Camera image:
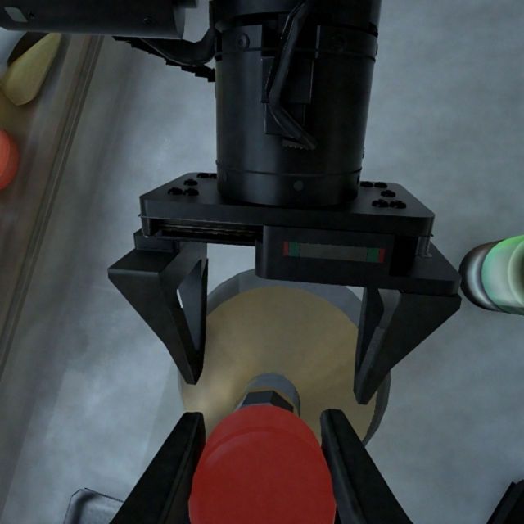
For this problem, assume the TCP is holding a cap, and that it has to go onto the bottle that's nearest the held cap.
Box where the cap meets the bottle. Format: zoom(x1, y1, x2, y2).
zoom(140, 234, 430, 524)
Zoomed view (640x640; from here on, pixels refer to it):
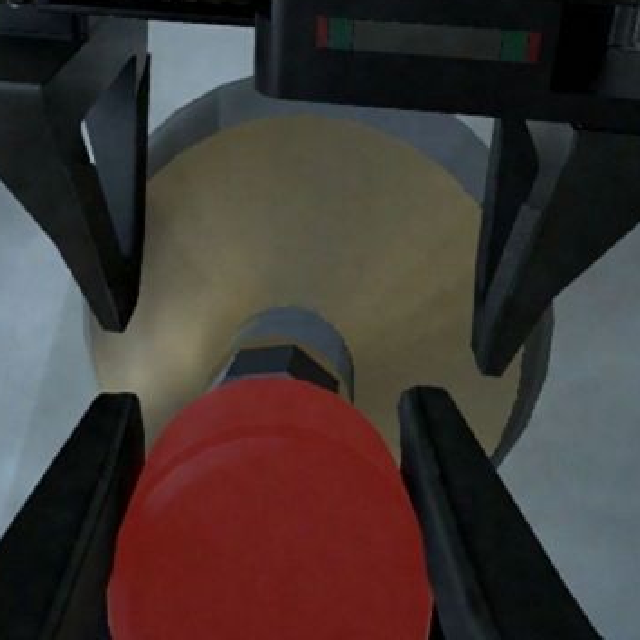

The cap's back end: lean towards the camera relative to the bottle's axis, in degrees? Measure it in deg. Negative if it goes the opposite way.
3

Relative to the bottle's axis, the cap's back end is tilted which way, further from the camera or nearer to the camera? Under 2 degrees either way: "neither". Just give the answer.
Nearer

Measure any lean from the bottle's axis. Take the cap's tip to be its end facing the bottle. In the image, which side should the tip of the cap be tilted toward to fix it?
Right

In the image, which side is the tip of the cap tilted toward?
Left

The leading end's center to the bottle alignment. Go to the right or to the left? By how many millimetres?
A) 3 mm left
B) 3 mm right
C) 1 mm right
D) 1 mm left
A

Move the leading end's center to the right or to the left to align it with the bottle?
Left

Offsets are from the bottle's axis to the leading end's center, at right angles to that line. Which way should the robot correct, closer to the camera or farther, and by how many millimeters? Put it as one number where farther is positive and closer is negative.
+9 mm

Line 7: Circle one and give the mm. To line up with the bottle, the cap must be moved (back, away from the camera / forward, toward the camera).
Back, away from the camera, 9 mm
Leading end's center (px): (270, 508)
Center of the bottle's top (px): (264, 451)
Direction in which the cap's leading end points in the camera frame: [0.00, 0.08, 1.00]
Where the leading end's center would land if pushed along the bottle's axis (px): (296, 401)
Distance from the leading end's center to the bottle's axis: 10 mm
